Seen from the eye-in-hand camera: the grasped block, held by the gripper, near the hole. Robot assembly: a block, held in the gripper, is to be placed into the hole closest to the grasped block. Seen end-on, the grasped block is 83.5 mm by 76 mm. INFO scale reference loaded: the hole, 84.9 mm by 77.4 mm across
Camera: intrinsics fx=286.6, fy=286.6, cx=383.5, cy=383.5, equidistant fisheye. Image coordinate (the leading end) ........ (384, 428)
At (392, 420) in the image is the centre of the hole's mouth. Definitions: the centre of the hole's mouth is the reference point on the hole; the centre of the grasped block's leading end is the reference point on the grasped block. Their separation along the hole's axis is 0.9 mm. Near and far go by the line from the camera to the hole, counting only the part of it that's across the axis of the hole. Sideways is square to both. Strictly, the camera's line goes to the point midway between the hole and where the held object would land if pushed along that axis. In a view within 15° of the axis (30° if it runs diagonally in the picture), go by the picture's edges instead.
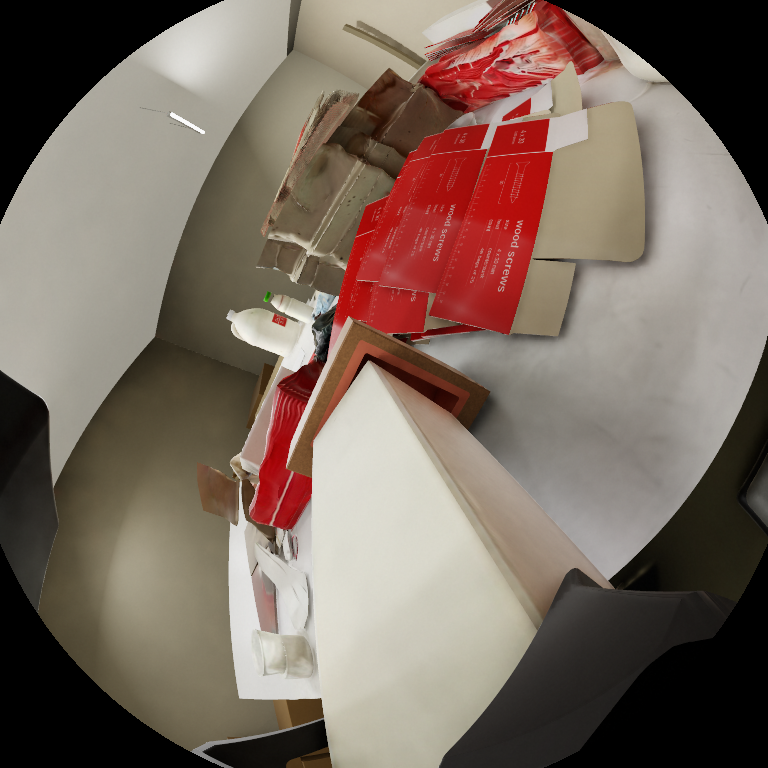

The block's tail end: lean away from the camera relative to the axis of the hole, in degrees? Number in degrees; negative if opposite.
0
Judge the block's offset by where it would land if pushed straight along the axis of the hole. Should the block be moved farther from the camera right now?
No
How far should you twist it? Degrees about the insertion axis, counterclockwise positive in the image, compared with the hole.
+8
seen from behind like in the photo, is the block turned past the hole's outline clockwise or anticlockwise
clockwise
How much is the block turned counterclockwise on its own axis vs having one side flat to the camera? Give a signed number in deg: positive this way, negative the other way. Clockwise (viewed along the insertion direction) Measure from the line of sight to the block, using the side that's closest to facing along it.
33
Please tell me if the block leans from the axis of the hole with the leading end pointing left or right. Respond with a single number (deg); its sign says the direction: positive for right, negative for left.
-1
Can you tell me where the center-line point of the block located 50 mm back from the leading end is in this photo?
(400, 464)
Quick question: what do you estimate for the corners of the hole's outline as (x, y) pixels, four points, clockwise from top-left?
(365, 352), (459, 397), (413, 473), (321, 442)
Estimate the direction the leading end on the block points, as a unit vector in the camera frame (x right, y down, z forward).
[-0.20, -0.31, 0.93]
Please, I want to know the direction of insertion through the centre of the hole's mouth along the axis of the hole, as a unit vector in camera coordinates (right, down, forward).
[-0.19, -0.31, 0.93]
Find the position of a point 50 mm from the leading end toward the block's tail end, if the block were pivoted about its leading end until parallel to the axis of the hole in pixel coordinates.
(399, 463)
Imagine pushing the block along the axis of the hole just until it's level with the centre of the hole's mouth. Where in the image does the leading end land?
(384, 427)
